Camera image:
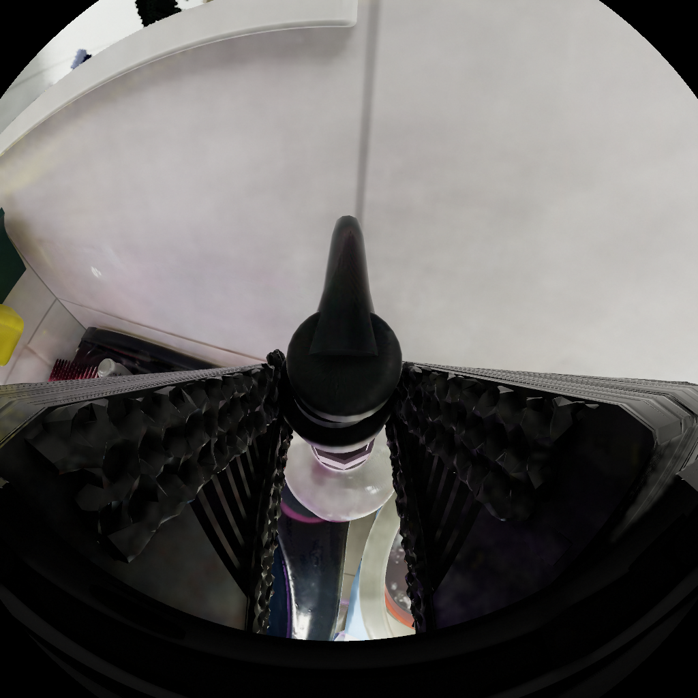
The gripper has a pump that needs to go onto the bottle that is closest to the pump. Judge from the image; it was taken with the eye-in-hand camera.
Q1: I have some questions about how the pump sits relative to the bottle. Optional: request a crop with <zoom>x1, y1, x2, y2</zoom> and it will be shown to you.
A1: <zoom>230, 240, 480, 490</zoom>
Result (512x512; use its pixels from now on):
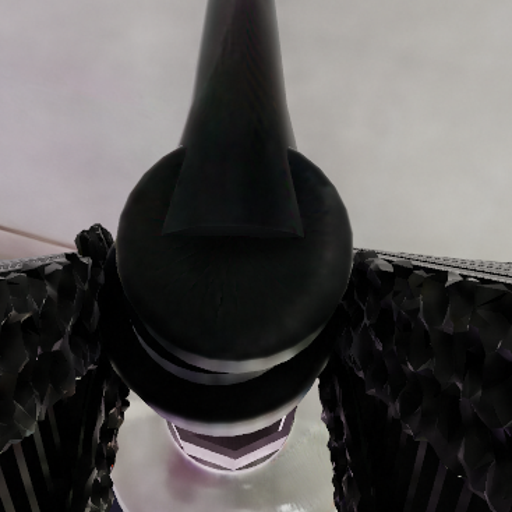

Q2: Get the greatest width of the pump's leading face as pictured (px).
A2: 208 px

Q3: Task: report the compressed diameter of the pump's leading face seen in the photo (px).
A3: 203 px

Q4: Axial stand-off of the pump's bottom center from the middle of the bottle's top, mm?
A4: 20 mm

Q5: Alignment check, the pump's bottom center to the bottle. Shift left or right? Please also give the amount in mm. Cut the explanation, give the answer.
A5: Right, 2 mm

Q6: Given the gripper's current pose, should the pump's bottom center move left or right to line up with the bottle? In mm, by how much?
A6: Right, 2 mm

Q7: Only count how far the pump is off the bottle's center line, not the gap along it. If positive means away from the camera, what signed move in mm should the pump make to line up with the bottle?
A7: -3 mm

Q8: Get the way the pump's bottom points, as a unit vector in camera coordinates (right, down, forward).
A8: [-0.02, 0.39, 0.92]

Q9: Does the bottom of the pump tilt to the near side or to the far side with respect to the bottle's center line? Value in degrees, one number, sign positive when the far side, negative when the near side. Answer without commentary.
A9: +7.8

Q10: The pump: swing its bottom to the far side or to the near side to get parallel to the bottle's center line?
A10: Near side

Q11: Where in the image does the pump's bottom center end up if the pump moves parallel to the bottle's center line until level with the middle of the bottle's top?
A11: (221, 369)

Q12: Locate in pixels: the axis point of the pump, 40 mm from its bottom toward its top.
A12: (214, 222)

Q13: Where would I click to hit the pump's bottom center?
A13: (221, 330)

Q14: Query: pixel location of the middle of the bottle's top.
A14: (231, 387)
